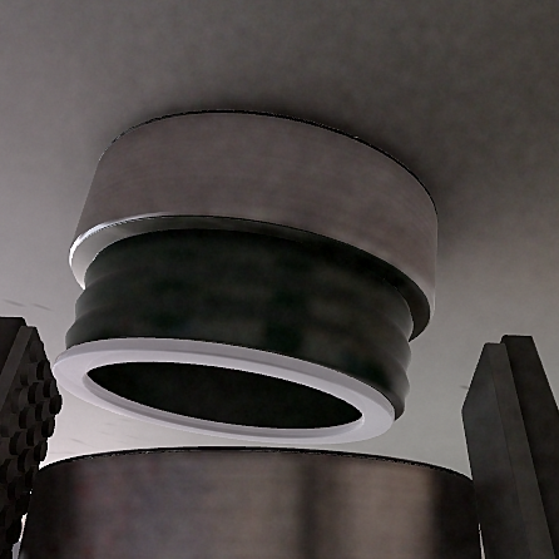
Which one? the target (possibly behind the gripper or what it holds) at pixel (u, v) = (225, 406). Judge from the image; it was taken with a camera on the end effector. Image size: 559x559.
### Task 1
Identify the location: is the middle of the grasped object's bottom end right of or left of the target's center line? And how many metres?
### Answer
0.008 m right

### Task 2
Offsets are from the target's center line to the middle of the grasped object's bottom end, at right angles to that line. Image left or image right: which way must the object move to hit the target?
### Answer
Image left

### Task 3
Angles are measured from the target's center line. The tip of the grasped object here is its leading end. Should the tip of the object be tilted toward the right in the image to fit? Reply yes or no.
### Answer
yes

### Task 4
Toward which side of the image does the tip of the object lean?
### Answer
Left

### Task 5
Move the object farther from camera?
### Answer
Yes

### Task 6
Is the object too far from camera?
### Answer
No
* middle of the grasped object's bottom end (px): (260, 486)
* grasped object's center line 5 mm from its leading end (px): (258, 520)
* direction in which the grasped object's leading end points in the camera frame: [0.01, -0.86, 0.50]
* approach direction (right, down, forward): [0.11, -0.86, 0.50]

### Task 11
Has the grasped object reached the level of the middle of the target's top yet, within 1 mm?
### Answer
no
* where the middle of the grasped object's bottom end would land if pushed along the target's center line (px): (272, 408)
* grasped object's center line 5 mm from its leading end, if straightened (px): (255, 519)
